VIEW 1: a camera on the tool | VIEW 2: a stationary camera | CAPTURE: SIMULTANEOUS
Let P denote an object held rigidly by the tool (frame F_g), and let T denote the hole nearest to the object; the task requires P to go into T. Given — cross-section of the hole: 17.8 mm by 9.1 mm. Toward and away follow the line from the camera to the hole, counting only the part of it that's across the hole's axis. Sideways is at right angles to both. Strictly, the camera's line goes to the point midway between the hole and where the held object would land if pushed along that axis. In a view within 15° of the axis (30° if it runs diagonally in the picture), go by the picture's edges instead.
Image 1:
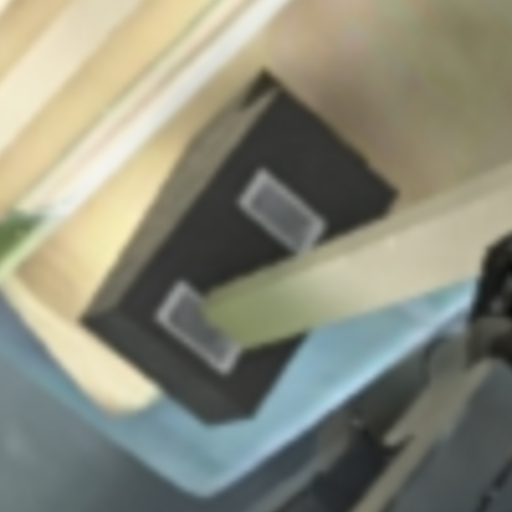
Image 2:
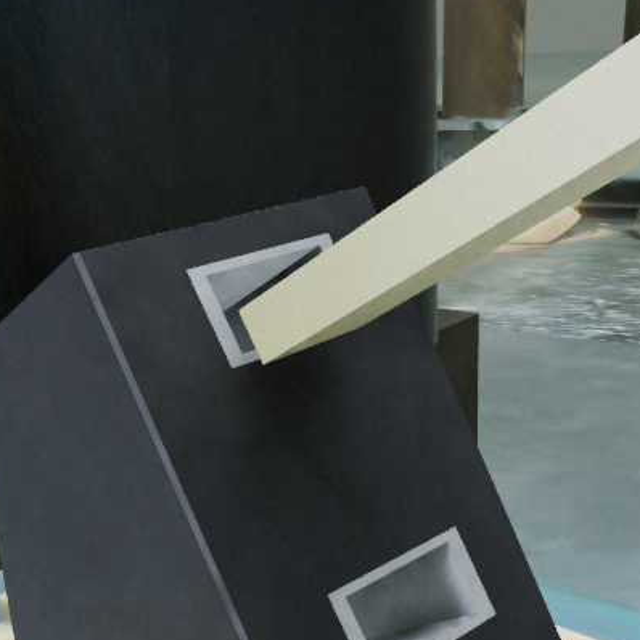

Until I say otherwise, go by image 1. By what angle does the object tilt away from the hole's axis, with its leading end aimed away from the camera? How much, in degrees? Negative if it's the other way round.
0
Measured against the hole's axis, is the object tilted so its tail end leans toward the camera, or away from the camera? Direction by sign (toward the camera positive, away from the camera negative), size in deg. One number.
0
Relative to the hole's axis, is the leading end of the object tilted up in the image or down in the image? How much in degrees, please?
0°
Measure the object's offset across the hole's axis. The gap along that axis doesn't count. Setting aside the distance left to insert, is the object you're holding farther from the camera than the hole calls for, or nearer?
Farther
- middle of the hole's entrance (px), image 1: [202, 327]
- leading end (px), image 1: [226, 321]
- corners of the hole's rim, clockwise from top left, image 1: [184, 289], [241, 336], [221, 365], [163, 318]
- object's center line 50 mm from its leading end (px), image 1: [319, 287]
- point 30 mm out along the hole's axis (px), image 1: [253, 309]
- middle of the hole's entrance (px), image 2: [282, 297]
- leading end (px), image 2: [298, 320]
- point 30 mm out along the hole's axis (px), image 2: [478, 167]
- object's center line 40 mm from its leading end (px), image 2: [601, 129]
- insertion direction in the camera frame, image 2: [-0.55, 0.23, 0.80]
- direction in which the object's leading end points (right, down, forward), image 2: [-0.55, 0.23, 0.80]
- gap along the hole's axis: 3.8 mm
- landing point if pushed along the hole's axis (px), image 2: [277, 333]
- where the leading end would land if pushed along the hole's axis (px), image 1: [219, 323]
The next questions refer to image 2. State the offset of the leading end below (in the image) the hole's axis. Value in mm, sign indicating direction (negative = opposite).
3.1
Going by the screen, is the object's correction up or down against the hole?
The correction is up on the screen.
